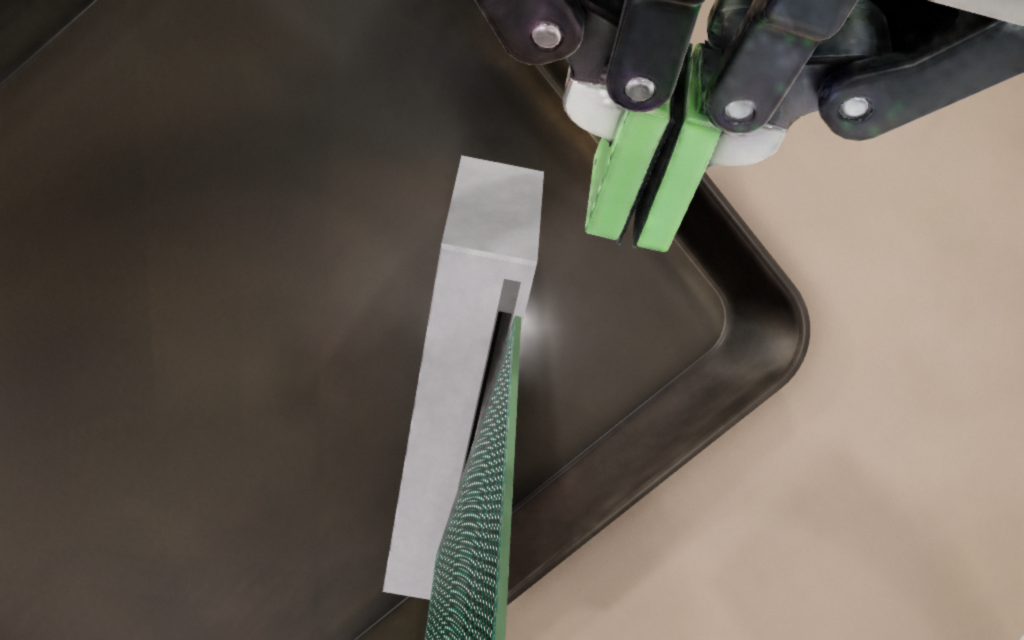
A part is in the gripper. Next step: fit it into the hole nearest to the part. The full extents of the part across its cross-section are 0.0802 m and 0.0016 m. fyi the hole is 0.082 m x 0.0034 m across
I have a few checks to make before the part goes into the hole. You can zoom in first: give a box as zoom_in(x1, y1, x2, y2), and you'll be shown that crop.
zoom_in(230, 10, 860, 640)
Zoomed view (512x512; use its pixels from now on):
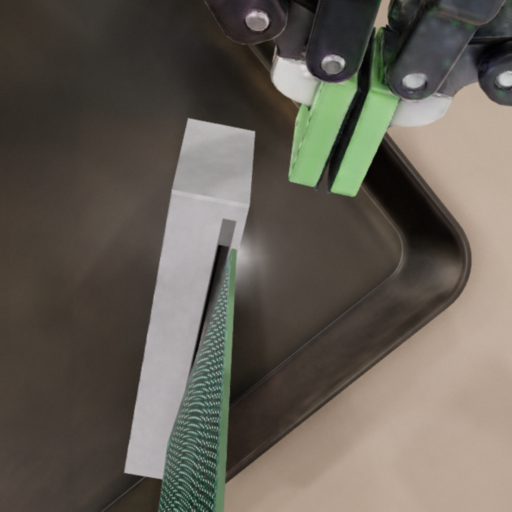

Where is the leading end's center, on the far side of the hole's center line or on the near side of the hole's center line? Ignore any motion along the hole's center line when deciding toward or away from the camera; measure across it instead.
Near side

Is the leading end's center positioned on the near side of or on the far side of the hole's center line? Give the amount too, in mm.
15 mm to the near side

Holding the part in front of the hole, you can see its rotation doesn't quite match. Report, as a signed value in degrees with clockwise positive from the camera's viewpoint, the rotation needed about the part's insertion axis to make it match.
-5 degrees

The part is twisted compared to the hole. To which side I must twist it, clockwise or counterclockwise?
Counterclockwise

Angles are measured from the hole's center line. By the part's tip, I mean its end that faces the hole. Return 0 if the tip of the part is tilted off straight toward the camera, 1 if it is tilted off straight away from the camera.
1

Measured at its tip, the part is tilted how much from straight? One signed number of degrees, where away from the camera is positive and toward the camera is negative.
+4°
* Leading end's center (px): [199, 354]
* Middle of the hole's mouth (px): [202, 341]
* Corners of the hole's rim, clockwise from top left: [218, 244], [229, 246], [188, 422], [179, 420]
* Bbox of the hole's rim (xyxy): [179, 244, 229, 422]
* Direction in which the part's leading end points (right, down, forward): [0.04, -0.54, 0.84]
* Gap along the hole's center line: 22 mm
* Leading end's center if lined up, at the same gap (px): [195, 388]
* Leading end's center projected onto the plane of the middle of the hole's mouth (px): [205, 308]
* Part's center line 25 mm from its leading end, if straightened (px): [191, 416]
